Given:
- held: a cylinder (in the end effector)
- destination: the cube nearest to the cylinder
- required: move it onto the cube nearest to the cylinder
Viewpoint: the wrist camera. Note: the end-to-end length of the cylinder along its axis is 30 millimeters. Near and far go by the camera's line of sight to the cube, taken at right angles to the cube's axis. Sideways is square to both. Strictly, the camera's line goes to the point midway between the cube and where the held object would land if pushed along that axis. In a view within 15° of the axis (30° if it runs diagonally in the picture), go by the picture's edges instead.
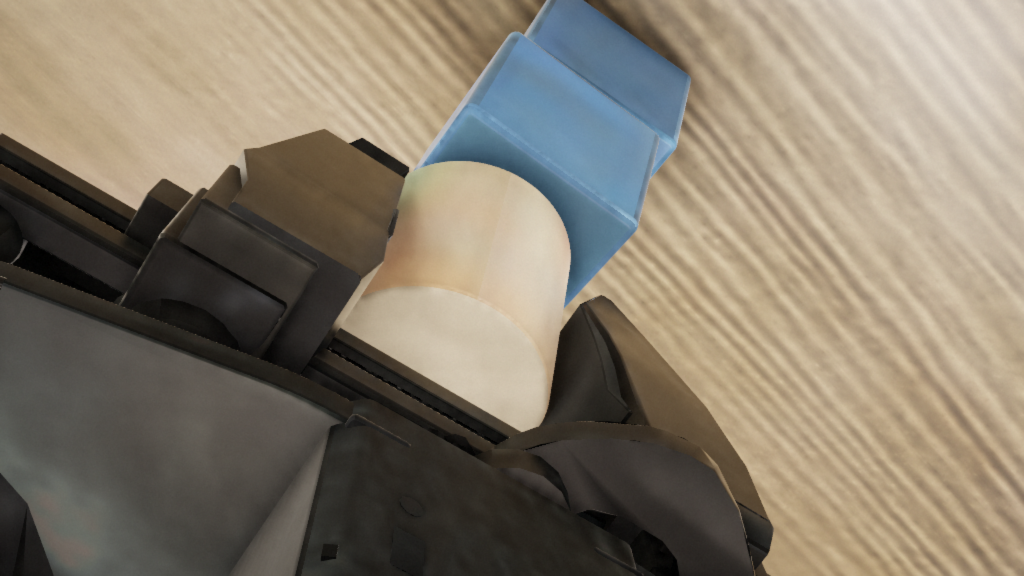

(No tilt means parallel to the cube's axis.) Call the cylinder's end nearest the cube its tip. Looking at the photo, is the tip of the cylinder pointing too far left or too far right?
It's pointing too far left.
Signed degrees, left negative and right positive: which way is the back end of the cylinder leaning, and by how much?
+5°
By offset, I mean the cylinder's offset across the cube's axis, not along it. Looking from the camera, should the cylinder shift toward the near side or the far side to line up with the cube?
Near side
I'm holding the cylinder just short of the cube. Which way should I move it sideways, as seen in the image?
Right.
